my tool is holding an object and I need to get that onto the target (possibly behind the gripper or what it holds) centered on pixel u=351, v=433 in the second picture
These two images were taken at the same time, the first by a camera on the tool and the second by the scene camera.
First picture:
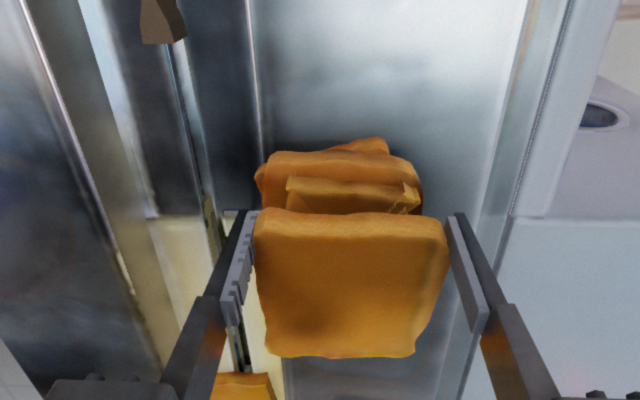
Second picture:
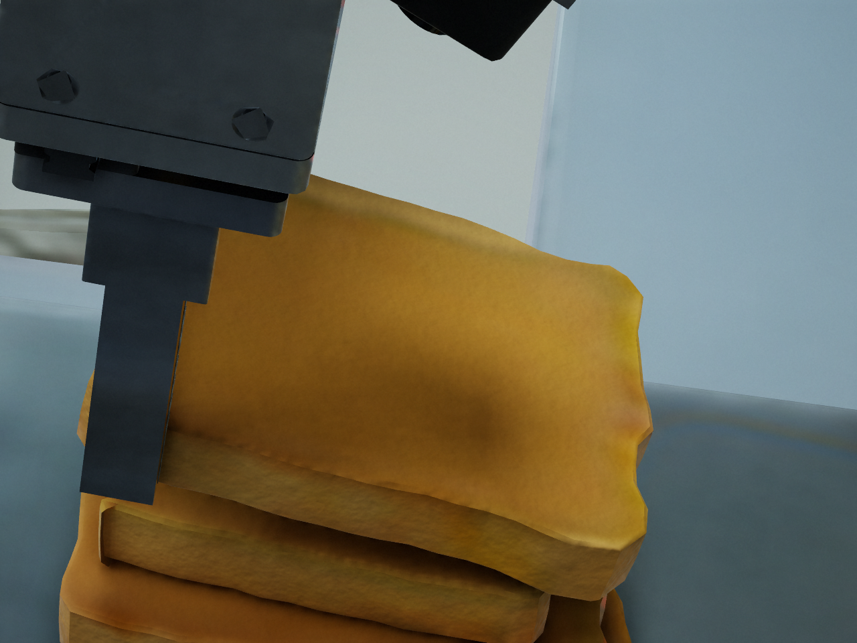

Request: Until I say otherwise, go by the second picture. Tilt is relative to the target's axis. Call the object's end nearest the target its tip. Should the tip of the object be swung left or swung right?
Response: It should be swung right.
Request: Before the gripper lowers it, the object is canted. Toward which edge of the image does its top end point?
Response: Right
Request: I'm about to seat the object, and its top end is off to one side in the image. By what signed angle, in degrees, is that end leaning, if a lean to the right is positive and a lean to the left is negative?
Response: 9°
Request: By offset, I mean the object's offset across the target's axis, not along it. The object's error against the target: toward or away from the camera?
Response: Toward
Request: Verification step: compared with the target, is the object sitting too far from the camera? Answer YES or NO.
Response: NO
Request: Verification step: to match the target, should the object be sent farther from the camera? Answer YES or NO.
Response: YES
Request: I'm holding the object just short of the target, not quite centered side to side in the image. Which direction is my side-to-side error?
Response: Rightward.
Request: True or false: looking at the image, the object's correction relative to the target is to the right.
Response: False
